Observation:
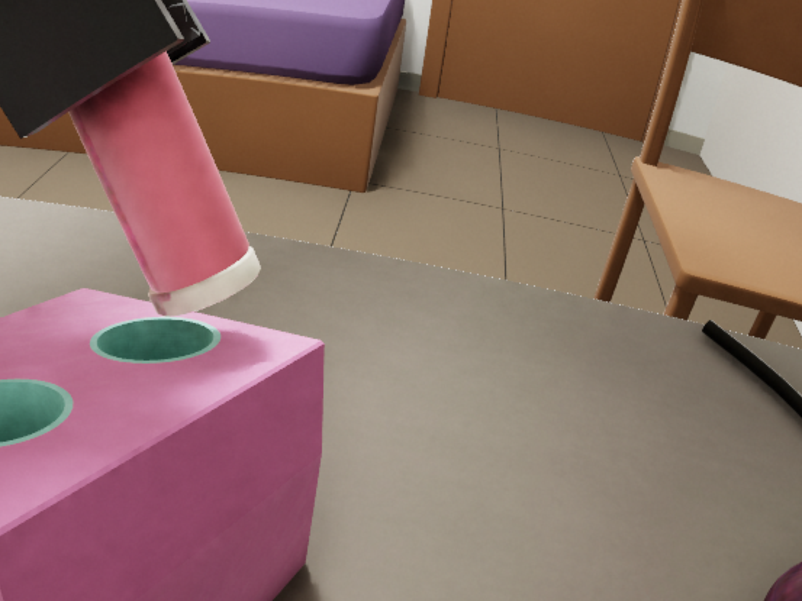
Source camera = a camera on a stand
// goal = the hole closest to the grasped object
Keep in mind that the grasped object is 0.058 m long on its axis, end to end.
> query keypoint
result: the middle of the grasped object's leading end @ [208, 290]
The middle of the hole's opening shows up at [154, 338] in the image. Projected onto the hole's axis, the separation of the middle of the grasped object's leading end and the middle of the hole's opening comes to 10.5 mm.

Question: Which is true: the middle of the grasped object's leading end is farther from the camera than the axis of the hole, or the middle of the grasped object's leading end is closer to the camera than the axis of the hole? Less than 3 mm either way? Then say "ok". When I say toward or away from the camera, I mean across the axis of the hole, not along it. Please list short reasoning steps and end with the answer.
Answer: Leading end at [208, 290], hole at [154, 338]
Gap along the axis ≈ 10.5 mm
Pushed straight in, it lands at [210, 343]
Its miss has a component of 8.7 px closer to the camera
Scale that way ≈ 1.85 px/mm
Offset = 8.7 / 1.85 = 4.7 mm
Final answer: closer

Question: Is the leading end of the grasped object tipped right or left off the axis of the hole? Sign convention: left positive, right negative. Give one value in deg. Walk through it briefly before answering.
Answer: Leading end at [208, 290]
30 mm back along its center line: [141, 140]
If it were straight, that would be at [203, 126]
The difference has a component of 62.8 px left
At about 5.74 px/mm, that's 62.8 / 5.74 = 10.9 mm
Its rear end leans asin(10.9 / 30) = 21° that way, so its leading end points right
Final answer: -21

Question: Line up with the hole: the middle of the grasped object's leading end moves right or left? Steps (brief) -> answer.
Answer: Leading end at [208, 290], hole at [154, 338]
Gap along the axis ≈ 10.5 mm
Pushed straight in, it lands at [210, 343]
Its miss has a component of 55.5 px right
Scale that way ≈ 5.23 px/mm
Offset = 55.5 / 5.23 = 10.6 mm
Final answer: left

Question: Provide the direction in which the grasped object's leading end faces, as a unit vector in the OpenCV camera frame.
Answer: [0.37, 0.85, 0.38]
